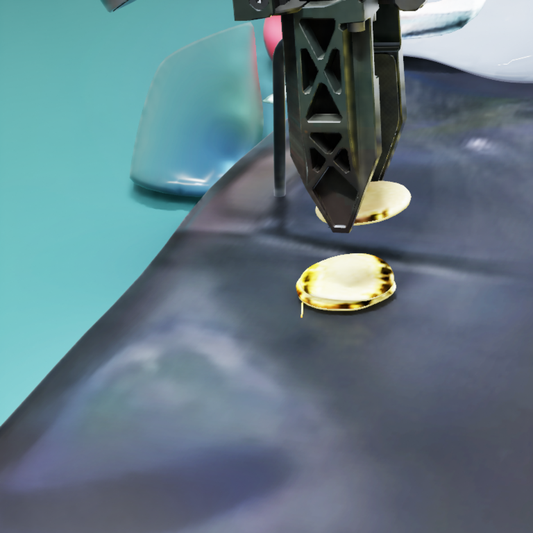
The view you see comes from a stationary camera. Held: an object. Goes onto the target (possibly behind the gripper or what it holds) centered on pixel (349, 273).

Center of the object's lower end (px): [364, 207]
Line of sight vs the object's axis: 67°
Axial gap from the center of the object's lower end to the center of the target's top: 25.5 mm
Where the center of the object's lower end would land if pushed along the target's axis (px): [367, 274]
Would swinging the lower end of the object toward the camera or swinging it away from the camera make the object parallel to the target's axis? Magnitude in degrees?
Away, 1°
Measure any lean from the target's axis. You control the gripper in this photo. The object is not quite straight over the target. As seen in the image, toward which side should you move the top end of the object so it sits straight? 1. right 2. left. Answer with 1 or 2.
1
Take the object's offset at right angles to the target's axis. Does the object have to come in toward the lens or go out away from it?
out
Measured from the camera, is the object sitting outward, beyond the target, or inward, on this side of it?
Inward
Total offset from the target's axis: 6.1 mm
